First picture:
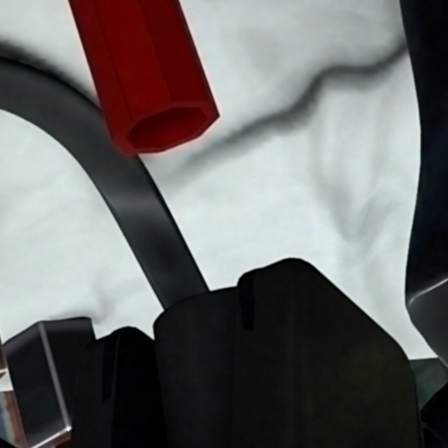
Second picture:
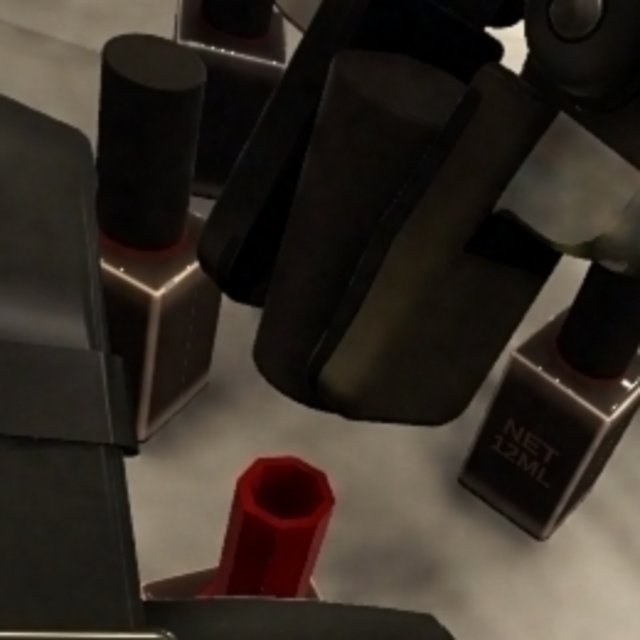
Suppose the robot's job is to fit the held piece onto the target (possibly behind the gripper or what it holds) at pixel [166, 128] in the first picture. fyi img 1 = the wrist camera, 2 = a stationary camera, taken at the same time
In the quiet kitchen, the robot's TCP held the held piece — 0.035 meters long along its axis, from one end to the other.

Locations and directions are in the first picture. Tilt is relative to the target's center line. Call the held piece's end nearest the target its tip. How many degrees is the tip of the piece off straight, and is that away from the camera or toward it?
5°, away from the camera
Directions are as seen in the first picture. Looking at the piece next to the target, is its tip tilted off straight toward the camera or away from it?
Its tip is tilted off away from the camera.
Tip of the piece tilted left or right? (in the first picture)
Right
